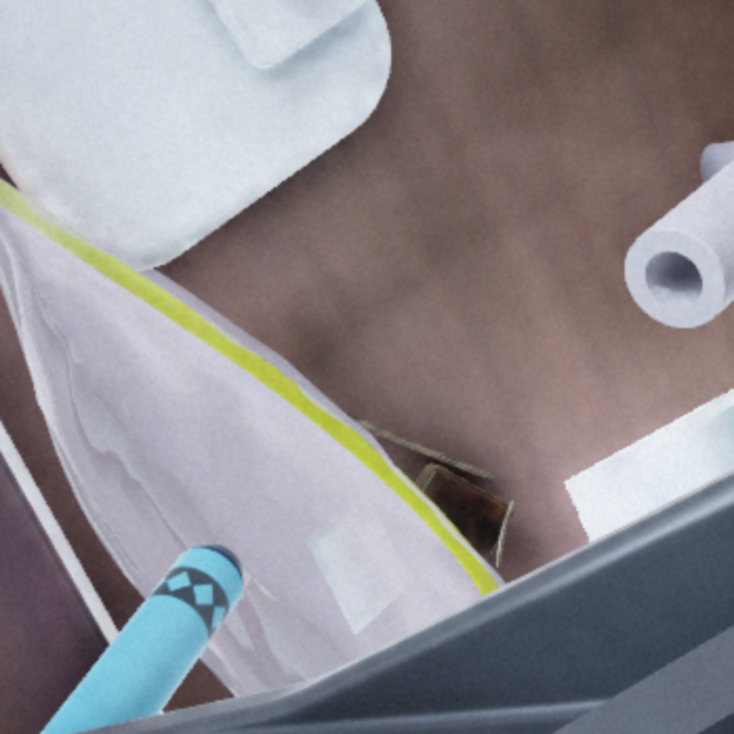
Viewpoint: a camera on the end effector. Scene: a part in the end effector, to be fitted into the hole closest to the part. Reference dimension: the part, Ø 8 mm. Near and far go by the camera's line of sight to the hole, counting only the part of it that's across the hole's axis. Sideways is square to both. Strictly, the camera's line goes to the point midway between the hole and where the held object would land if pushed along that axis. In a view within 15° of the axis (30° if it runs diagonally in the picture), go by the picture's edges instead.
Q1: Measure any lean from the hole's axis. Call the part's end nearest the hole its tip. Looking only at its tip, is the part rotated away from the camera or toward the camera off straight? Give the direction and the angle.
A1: Away from the camera, 15°
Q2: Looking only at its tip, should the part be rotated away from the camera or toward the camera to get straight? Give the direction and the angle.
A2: Toward the camera, 15°
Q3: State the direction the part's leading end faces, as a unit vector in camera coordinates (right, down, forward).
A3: [0.44, -0.53, 0.73]
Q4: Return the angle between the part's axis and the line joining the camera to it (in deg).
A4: 46
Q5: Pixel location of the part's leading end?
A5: x=220, y=562
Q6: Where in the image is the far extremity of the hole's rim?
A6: x=653, y=295
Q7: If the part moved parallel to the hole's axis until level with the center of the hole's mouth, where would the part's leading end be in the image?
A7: x=635, y=228
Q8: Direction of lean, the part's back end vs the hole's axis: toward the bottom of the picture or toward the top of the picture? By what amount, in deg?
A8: 11° down
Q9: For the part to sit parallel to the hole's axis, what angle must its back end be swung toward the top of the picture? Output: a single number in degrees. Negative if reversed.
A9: 11
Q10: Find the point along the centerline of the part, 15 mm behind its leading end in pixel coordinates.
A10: x=158, y=646
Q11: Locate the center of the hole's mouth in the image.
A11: x=673, y=279
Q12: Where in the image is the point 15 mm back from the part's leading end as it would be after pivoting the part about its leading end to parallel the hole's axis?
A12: x=124, y=640
